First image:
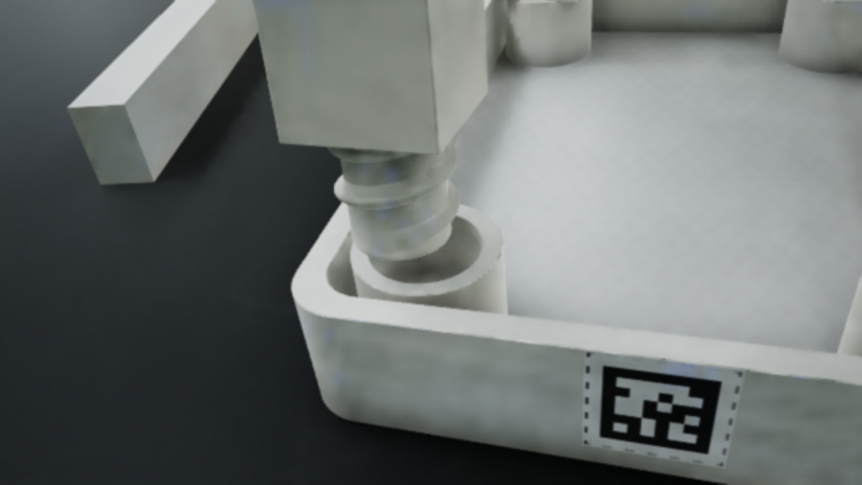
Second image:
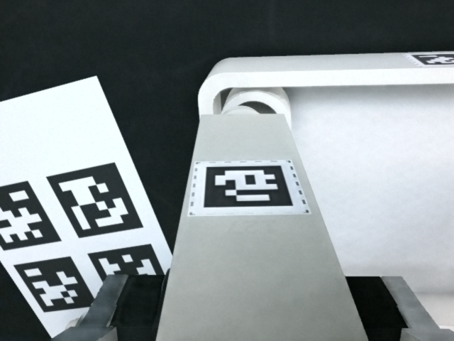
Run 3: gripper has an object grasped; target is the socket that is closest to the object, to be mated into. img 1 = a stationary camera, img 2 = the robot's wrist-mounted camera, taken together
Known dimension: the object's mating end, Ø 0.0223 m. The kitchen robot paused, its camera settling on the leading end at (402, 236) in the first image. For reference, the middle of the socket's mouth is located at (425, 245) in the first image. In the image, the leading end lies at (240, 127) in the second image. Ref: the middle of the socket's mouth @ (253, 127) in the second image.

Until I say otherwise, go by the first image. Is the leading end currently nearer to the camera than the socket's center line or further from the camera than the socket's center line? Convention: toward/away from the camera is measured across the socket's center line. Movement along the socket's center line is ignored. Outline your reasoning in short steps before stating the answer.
The first image: leading end at (402, 236), socket at (425, 245)
The second image: leading end at (240, 127), socket at (253, 127)
Let g be the gap along the axis, d the offset away from the first image's camera, and s the offset to the right in the first image
s ≈ -4.3 mm
In the first image it looks 2.5 mm out along the axis: 0.8 g + 0.6 d + 0.01 s = 2.5
In the second image it looks -5.6 mm across the axis (right is positive): 0.85 d + 0.53 s = -5.6
Solving: g = 6.1 mm, d = -3.9 mm
Answer: nearer
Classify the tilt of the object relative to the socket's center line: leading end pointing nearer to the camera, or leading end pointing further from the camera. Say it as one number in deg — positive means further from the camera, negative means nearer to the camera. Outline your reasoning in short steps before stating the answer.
Leading end at (402, 236)
30 mm back along its center line: (386, 95)
If it were straight, that would be at (381, 102)
The difference has a component of 7.6 px further from the camera
At about 2.42 px/mm, that's 7.6 / 2.42 = 3.1 mm
Its back end leans asin(3.1 / 30) = 6° that way, so its leading end points nearer to the camera
Answer: -6
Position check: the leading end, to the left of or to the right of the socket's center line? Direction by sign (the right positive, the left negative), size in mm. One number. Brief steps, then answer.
Leading end at (402, 236), socket at (425, 245)
Gap along the axis ≈ 6.1 mm
Pushed straight in, it lands at (406, 260)
Its miss has a component of 20.6 px to the left
Scale that way ≈ 4.75 px/mm
Offset = 20.6 / 4.75 = 4.3 mm
Answer: -4.3
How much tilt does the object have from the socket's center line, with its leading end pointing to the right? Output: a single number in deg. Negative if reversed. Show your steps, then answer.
Leading end at (402, 236)
30 mm back along its center line: (386, 95)
If it were straight, that would be at (381, 102)
The difference has a component of 6.5 px to the right
At about 5.52 px/mm, that's 6.5 / 5.52 = 1.2 mm
Its back end leans asin(1.2 / 30) = 2° that way, so its leading end points to the left
Answer: -2
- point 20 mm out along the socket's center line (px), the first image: (413, 165)
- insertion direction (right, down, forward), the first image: [0.11, 0.79, 0.60]
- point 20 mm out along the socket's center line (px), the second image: (250, 145)
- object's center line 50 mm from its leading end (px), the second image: (244, 183)
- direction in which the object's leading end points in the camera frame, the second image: [0.01, -0.46, 0.89]
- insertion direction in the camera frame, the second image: [0.12, -0.47, 0.88]
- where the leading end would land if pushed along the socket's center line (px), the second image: (241, 122)
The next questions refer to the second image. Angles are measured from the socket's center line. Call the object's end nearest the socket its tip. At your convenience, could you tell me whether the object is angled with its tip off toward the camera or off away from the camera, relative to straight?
Away
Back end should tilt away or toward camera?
away
